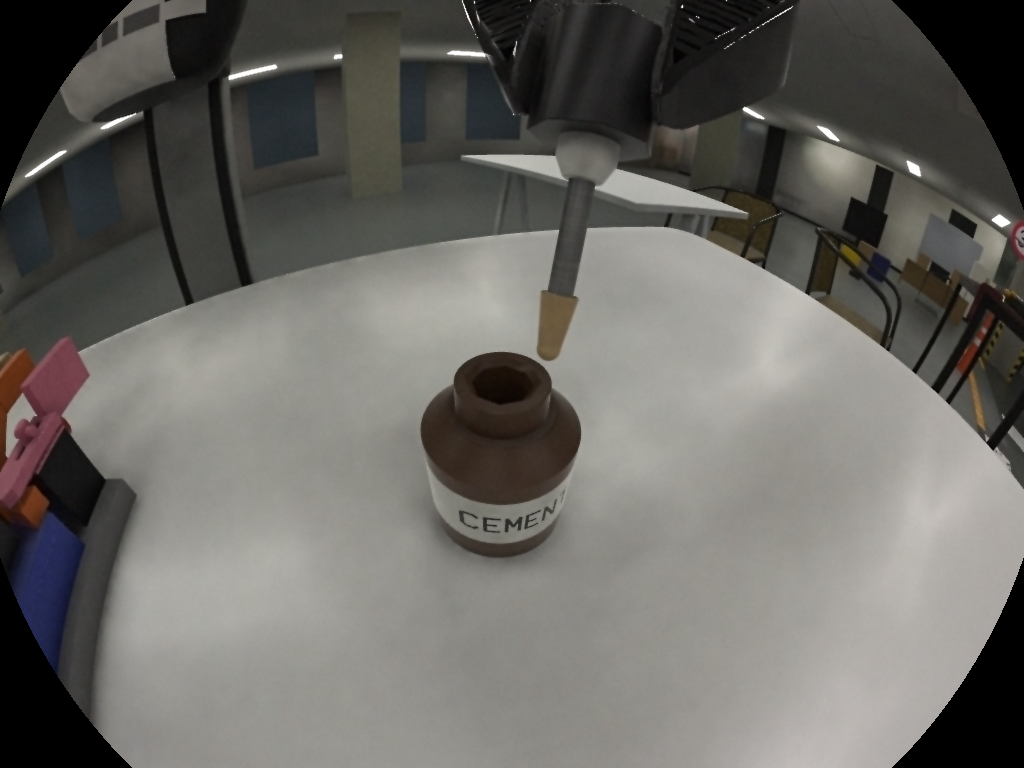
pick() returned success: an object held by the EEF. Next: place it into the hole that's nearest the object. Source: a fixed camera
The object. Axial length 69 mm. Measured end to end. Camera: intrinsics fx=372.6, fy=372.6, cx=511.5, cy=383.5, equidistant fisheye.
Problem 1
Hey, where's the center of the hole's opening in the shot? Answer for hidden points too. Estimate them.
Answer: [502, 379]
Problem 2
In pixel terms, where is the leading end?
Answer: [546, 360]
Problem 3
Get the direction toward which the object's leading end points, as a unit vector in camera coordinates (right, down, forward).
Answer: [-0.17, 0.91, 0.37]
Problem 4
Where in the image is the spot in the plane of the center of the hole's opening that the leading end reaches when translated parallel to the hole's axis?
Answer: [541, 395]
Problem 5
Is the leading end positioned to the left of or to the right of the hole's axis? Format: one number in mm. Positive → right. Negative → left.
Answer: 8.8
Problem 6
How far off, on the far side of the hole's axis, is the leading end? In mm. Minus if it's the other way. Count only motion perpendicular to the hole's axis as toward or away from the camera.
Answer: -4.5
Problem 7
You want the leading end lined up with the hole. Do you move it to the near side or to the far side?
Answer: Far side
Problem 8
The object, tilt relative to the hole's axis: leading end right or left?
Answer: Left
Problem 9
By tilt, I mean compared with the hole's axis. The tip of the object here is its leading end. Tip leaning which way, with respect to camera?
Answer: Toward the camera.
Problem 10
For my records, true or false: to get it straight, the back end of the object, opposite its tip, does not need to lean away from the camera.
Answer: True
